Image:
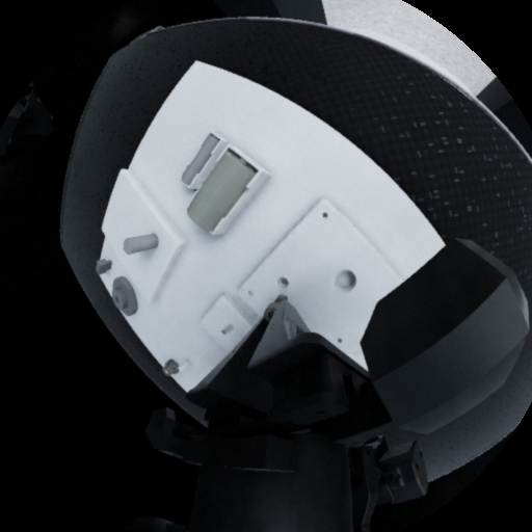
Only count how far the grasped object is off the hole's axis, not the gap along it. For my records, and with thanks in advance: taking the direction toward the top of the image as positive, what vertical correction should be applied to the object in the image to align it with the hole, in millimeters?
+9.4 mm
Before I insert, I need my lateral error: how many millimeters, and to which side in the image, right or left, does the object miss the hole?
2.8 mm, right
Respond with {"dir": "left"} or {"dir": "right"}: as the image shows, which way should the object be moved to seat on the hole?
{"dir": "left"}
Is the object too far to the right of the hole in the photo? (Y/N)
Y
